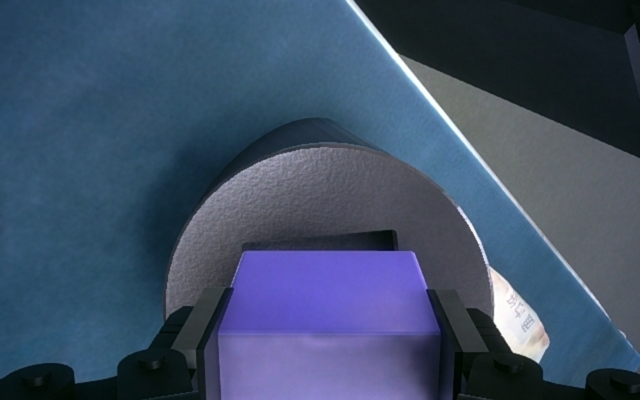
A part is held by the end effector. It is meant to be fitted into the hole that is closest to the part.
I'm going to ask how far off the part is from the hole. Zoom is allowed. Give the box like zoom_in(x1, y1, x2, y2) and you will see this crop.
zoom_in(210, 40, 570, 400)
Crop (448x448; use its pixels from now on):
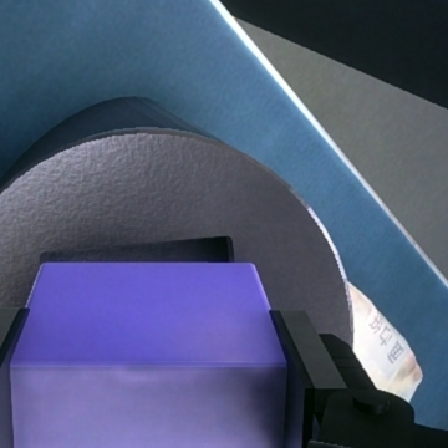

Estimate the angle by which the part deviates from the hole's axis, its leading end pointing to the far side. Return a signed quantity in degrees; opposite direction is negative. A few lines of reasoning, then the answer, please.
If it were straight, the part would be seen about 18° from end-on
It's seen about 28° from end-on
Its back end leans 28 - 18 = 10° to the far side, so its leading end points to the near side
Answer: -10

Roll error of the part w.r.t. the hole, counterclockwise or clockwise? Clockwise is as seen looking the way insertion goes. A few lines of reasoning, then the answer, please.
Across its leading end, its midline runs from [45, 356] to [255, 356]
Matched to the hole, that would run from [46, 365] to [255, 347]
So it's rolled about 5° clockwise
Answer: Clockwise

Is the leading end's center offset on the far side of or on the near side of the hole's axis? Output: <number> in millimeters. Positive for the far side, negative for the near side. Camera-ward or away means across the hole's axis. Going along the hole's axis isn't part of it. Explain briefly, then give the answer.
Leading end at [150, 356], hole at [146, 337]
Gap along the axis ≈ 21.2 mm
Pushed straight in, it lands at [150, 331]
Its miss has a component of 5.4 px to the near side
Scale that way ≈ 3.57 px/mm
Offset = 5.4 / 3.57 = 1.5 mm
Answer: -1.5

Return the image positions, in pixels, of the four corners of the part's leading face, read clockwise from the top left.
[40, 260], [258, 259], [252, 445], [49, 446]

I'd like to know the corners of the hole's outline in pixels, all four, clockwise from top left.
[38, 252], [235, 233], [251, 419], [60, 436]

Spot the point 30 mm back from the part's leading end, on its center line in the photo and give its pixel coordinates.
[151, 425]

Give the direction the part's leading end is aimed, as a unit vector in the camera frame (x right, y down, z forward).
[0.01, -0.28, 0.96]

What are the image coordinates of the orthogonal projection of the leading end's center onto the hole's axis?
[146, 362]

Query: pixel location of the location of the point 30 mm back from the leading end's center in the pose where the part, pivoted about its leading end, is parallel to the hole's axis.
[150, 402]

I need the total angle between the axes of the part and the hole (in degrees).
10 degrees
